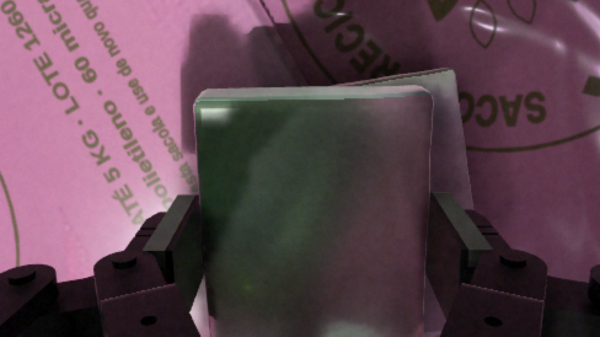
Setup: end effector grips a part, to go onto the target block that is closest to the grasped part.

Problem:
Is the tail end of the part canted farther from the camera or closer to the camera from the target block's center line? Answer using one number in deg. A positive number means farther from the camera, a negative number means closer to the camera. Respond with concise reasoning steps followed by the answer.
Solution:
Leading end at (312, 208)
10 mm back along its center line: (313, 224)
If it were straight, that would be at (313, 218)
The difference has a component of 5.8 px farther from the camera
At about 3.65 px/mm, that's 5.8 / 3.65 = 1.6 mm
Its tail end leans asin(1.6 / 10) = 9° that way, so its leading end points closer to the camera
Answer: 9
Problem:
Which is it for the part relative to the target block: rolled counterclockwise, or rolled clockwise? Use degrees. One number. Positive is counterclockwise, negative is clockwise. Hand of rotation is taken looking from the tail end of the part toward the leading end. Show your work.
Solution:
Across its leading end, its midline runs from (209, 209) to (418, 207)
Matched to the target block, that would run from (211, 222) to (418, 193)
So it's rolled about 8° clockwise
Answer: -8
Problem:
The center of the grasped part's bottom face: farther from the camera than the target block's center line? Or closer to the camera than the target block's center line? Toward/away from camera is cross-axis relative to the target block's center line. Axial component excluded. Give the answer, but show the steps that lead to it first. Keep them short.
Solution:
Leading end at (312, 208), target block at (381, 215)
Gap along the axis ≈ 8.0 mm
Pushed straight on, it lands at (312, 201)
Its miss has a component of 31.1 px closer to the camera
Scale that way ≈ 3.26 px/mm
Offset = 31.1 / 3.26 = 9.5 mm
Answer: Closer
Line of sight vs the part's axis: 24 deg
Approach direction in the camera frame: [0.05, -0.09, 0.99]
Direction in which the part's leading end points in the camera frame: [0.05, -0.25, 0.97]
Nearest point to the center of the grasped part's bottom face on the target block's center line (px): (385, 223)
